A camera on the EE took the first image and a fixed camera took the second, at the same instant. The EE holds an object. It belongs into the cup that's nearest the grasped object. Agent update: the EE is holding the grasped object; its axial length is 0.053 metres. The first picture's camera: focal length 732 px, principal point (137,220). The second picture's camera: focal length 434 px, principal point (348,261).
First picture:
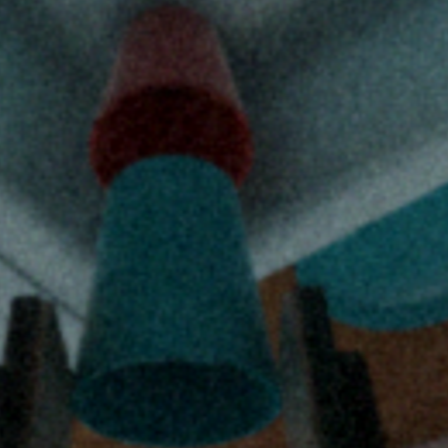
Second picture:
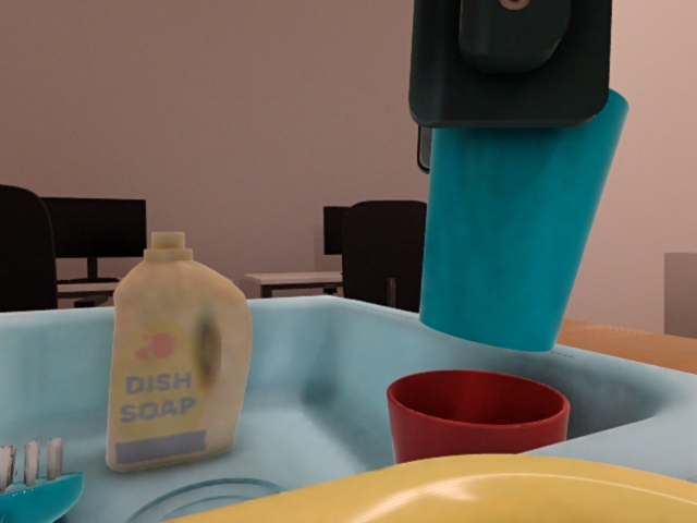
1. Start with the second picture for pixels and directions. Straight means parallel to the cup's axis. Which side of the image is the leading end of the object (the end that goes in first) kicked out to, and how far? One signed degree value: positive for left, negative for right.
10°
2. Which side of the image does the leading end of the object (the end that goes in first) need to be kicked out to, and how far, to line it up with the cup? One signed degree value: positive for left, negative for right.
-10°
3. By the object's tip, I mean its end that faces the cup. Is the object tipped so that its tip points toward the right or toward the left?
Its tip points toward the left.
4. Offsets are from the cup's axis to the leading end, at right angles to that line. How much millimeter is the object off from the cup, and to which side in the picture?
2.5 mm to the right
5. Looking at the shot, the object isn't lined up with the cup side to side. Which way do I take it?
Left
